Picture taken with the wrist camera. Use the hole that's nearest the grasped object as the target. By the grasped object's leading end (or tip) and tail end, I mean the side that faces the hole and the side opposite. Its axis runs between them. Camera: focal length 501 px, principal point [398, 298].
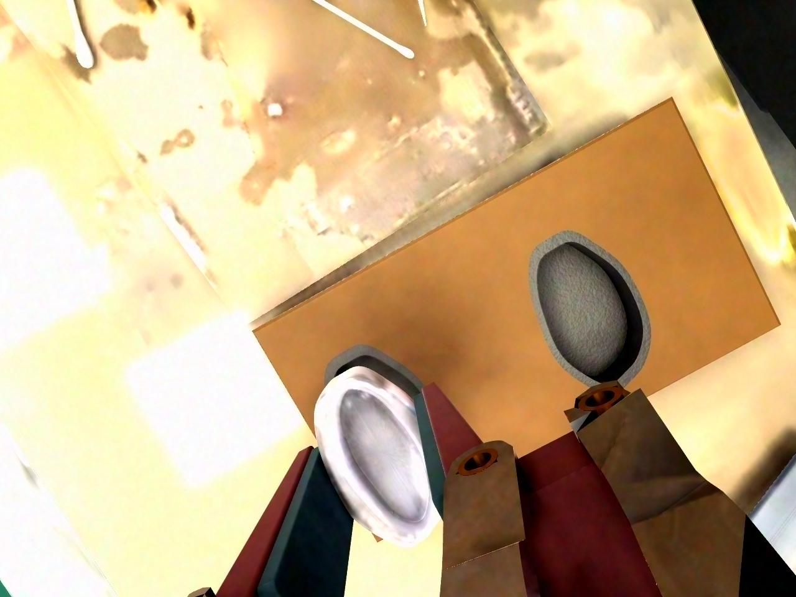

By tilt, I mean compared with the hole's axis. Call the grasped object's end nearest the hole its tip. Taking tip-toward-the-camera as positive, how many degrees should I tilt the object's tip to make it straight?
2 degrees
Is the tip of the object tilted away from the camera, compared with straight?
Yes
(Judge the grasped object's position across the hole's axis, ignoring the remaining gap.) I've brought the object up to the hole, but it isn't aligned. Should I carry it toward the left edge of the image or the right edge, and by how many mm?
The right edge, 1 mm
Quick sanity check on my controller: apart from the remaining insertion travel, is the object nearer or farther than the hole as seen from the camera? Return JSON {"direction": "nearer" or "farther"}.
{"direction": "nearer"}
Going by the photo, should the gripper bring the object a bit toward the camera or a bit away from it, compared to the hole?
A bit away from the camera, 3 mm.
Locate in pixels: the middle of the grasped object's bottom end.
[384, 442]
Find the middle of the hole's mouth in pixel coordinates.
[387, 424]
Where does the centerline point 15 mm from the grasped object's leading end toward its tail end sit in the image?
[383, 463]
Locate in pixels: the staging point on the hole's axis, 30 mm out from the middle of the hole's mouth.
[387, 462]
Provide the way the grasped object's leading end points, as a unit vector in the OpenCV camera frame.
[-0.02, -0.06, 1.00]
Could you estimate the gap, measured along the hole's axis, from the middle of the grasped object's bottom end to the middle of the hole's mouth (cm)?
2.3 cm
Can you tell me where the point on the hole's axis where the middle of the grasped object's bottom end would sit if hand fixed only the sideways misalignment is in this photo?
[387, 451]
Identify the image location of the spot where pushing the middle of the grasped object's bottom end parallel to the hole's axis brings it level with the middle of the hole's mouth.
[384, 416]
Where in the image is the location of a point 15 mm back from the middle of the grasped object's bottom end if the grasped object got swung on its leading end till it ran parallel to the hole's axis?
[383, 465]
